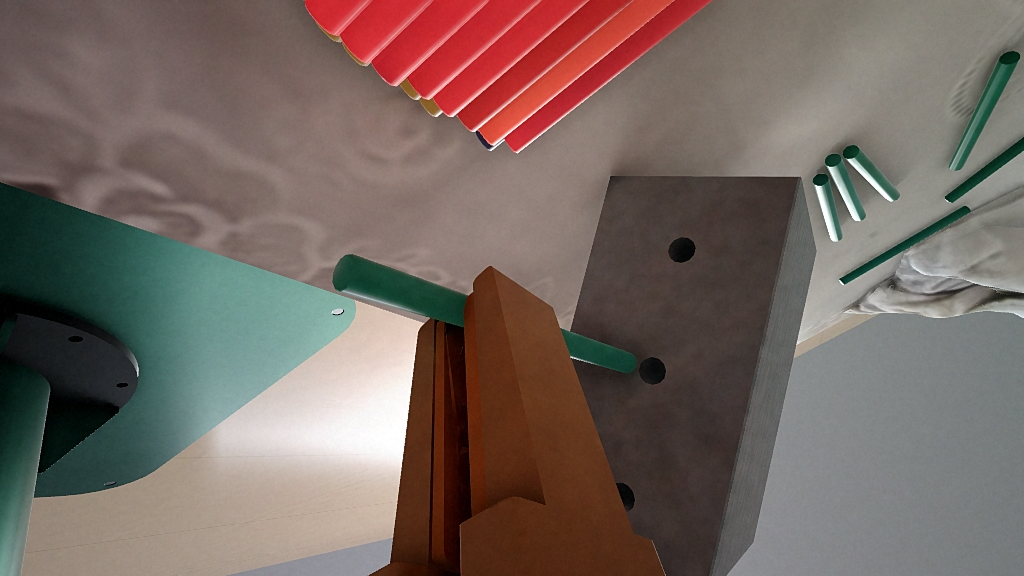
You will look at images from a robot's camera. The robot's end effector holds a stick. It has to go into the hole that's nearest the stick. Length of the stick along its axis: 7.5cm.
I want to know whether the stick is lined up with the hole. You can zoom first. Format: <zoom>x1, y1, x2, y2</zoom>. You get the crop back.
<zoom>560, 290, 690, 420</zoom>
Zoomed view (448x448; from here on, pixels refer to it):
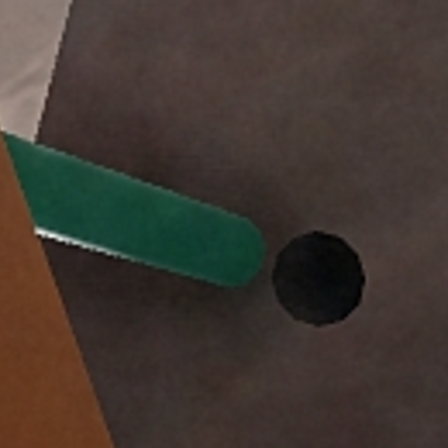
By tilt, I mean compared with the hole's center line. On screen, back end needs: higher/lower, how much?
Lower, 2°
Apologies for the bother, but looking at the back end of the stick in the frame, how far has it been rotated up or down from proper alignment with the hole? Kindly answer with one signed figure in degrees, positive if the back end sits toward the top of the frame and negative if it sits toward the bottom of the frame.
+2°
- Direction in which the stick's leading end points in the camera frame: [0.65, 0.27, 0.71]
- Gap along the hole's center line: 0.6 mm
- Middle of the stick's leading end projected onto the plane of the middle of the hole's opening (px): (236, 252)
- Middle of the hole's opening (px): (317, 278)
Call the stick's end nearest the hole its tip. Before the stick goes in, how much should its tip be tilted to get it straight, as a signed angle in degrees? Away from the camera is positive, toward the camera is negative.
+5°
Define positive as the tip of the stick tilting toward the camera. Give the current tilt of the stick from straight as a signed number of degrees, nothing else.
5
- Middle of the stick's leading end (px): (233, 251)
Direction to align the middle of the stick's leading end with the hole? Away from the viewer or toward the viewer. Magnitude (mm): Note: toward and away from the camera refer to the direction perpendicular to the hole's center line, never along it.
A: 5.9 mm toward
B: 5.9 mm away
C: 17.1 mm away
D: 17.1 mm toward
A
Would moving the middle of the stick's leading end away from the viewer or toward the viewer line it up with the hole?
Toward
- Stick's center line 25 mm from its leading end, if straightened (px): (65, 208)
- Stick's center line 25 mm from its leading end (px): (33, 188)
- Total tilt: 6°
